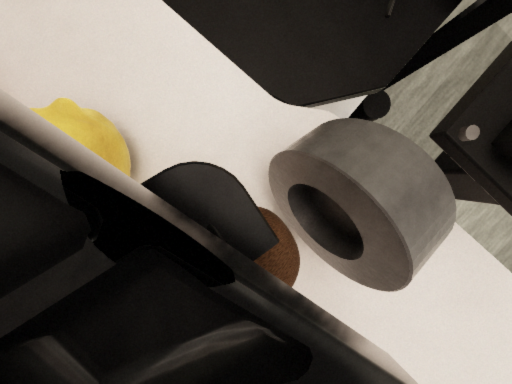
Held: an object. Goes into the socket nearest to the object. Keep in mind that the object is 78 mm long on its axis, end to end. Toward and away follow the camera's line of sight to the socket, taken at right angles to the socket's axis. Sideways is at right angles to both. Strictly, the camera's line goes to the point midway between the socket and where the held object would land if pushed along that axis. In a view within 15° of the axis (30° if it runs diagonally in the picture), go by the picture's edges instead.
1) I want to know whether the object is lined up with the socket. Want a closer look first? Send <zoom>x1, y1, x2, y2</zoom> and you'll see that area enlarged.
<zoom>230, 110, 430, 310</zoom>
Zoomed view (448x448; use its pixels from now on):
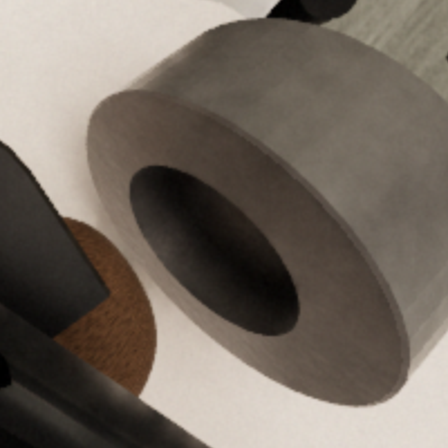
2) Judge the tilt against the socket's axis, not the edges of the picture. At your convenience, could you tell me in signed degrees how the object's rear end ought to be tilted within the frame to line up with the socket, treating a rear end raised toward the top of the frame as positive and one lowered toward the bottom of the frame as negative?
-6.8°
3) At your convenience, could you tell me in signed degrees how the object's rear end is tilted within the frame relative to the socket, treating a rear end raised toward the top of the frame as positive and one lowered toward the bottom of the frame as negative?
+6.8°
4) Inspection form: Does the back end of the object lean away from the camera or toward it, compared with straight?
The back end leans 5.8° away from the camera.
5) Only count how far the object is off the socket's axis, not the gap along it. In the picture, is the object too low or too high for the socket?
It's too high in the picture.
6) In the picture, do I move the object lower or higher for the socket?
Move it lower in the picture.
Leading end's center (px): (128, 270)
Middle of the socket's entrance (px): (200, 251)
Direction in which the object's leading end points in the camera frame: [0.85, -0.51, 0.15]
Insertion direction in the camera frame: [0.78, -0.56, 0.28]
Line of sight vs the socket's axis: 65.0°
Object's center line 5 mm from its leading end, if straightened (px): (113, 283)
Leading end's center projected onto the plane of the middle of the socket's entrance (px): (183, 224)
